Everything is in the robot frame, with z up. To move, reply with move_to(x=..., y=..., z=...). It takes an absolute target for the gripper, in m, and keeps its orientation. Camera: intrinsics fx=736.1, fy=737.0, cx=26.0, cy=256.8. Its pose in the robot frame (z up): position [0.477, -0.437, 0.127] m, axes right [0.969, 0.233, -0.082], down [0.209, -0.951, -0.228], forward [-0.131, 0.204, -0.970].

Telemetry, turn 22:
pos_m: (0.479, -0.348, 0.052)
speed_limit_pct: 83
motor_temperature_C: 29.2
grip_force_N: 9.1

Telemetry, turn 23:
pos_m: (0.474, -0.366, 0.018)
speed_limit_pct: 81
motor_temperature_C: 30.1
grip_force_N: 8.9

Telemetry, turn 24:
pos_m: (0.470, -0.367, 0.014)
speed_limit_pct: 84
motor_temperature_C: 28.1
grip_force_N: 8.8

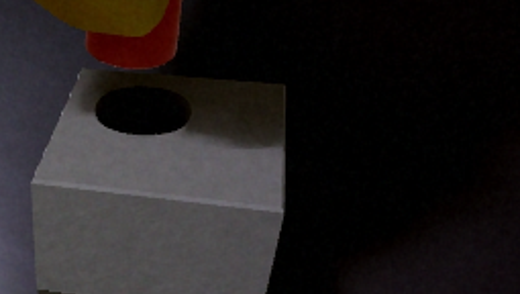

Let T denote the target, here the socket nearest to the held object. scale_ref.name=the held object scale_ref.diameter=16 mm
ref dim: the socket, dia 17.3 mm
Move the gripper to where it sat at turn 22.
move_to(x=0.479, y=-0.348, z=0.052)
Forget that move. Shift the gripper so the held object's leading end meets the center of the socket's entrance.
move_to(x=0.474, y=-0.375, z=0.008)
